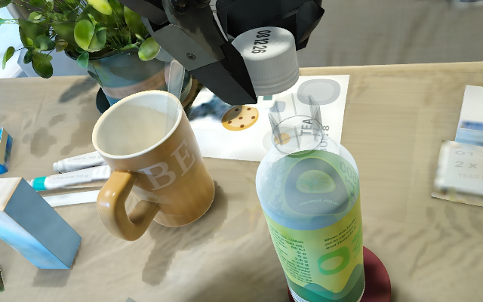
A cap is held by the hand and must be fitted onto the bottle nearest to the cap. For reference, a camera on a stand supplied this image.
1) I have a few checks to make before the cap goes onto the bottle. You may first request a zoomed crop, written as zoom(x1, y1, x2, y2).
zoom(200, 20, 360, 180)
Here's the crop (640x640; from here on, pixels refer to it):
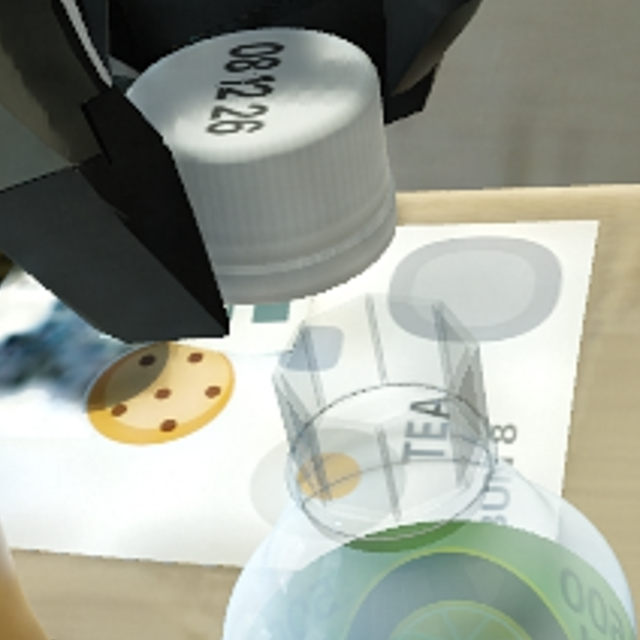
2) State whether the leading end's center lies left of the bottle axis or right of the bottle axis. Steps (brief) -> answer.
Leading end at (269, 236), bottle at (373, 359)
Gap along the axis ≈ 17.7 mm
Pushed straight on, it lands at (294, 341)
Its miss has a component of 73.5 px left
Scale that way ≈ 7.7 px/mm
Offset = 73.5 / 7.7 = 9.5 mm
Answer: Left
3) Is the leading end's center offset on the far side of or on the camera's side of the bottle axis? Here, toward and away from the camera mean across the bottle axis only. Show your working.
Leading end at (269, 236), bottle at (373, 359)
Gap along the axis ≈ 17.7 mm
Pushed straight on, it lands at (294, 341)
Its miss has a component of 34.7 px away from the camera
Scale that way ≈ 5.05 px/mm
Offset = 34.7 / 5.05 = 6.9 mm
Answer: Far side
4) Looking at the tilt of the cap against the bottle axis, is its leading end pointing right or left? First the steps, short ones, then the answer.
Leading end at (269, 236)
20 mm back along its center line: (248, 90)
If it were straight, that would be at (237, 100)
The difference has a component of 13.3 px right
At about 8.64 px/mm, that's 13.3 / 8.64 = 1.5 mm
Its upper end leans asin(1.5 / 20) = 4° that way, so its leading end points left
Answer: Left
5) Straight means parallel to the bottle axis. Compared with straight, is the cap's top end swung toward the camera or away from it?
The top end is swung away from the camera.
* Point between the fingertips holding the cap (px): (270, 243)
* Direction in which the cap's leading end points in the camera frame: [0.16, 0.74, 0.66]
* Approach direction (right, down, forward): [0.23, 0.66, 0.71]
